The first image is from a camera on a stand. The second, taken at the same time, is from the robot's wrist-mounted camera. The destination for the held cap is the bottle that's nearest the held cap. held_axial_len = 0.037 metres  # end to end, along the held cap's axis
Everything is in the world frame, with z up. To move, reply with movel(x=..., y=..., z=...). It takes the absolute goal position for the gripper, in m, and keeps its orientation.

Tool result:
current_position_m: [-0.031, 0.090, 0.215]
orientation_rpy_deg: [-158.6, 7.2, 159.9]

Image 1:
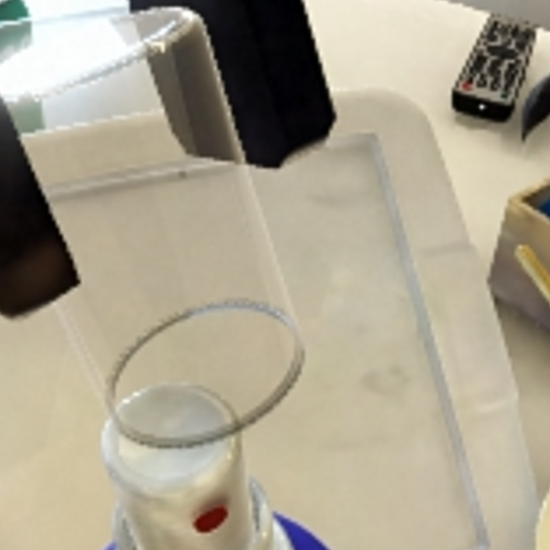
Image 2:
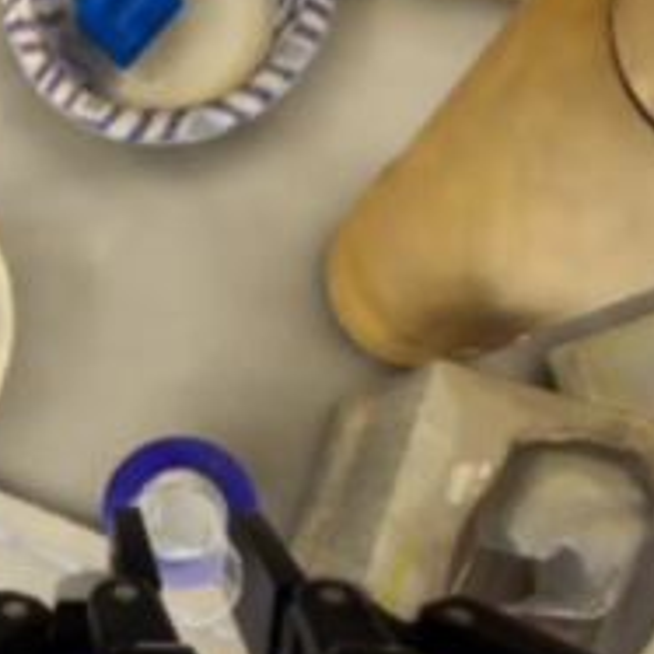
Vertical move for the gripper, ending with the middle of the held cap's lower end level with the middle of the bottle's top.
movel(x=-0.031, y=0.090, z=0.210)
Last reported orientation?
[-158.6, 7.2, 159.9]
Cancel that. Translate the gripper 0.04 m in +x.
movel(x=0.009, y=0.090, z=0.215)
